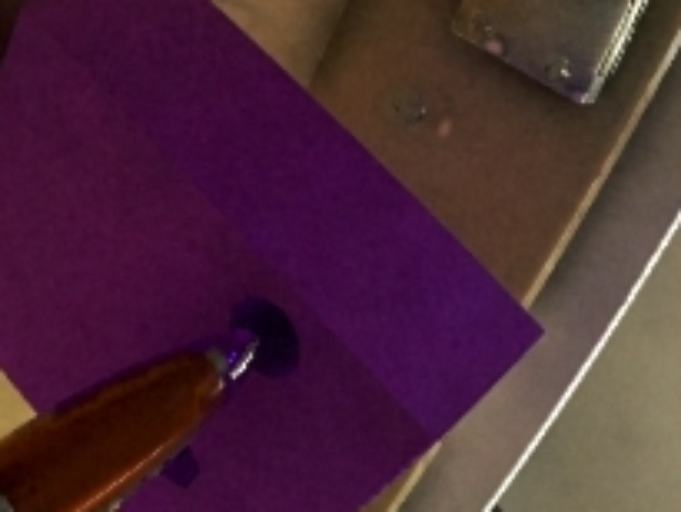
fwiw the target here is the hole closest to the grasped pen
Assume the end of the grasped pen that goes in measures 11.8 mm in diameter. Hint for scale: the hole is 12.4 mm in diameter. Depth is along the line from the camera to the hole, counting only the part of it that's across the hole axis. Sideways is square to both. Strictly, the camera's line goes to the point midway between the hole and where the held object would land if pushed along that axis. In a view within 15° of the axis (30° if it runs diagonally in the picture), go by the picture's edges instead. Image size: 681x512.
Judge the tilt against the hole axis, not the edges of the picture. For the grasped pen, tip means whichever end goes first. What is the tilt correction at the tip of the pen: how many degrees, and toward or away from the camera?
10.3° toward the camera
